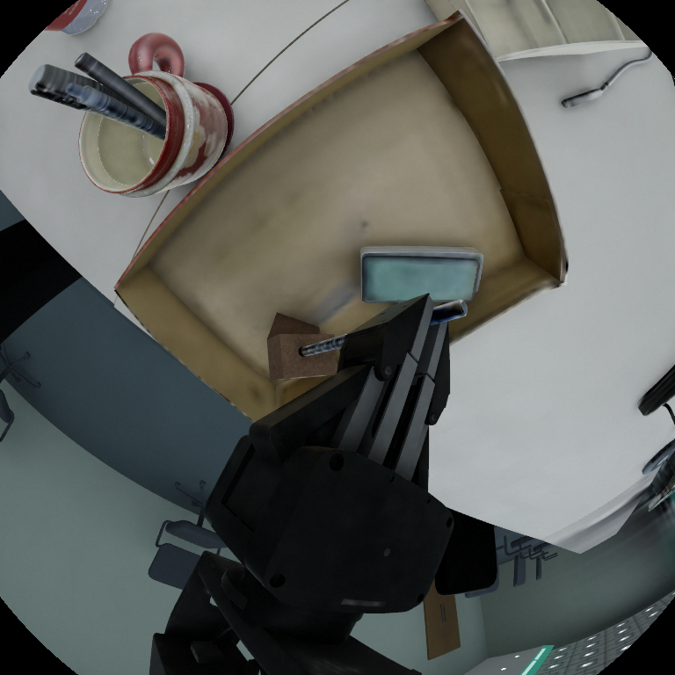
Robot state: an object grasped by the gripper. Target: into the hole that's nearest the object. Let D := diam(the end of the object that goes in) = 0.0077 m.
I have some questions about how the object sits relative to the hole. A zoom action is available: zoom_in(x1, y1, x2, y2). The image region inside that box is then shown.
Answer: zoom_in(270, 300, 370, 400)
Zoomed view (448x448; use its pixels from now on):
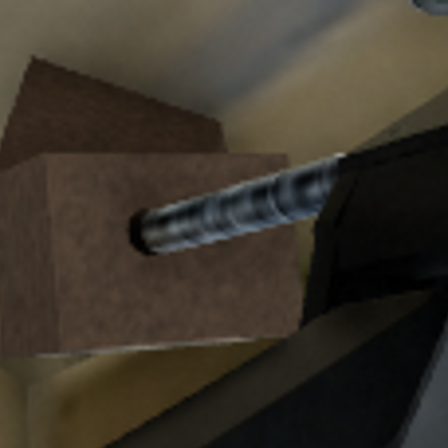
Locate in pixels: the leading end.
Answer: [157, 232]
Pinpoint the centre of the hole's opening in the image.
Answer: [149, 232]
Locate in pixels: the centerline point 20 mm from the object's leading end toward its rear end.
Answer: [222, 214]
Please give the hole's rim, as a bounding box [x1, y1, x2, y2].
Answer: [127, 208, 170, 256]
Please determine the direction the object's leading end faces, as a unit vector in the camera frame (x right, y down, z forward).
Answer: [-0.62, 0.19, 0.76]
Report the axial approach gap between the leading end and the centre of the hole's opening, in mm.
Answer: 5.8 mm
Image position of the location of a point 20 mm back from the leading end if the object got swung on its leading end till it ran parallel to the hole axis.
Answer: [215, 215]
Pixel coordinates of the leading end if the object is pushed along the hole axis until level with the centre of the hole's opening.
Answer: [141, 236]
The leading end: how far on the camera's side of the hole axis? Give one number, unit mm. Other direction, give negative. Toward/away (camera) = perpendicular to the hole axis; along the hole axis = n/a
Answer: 1.7
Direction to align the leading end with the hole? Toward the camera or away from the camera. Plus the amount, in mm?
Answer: Away, 1.7 mm
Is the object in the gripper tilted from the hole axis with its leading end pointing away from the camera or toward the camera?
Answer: Toward
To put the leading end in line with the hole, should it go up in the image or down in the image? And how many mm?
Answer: Up, 0.4 mm
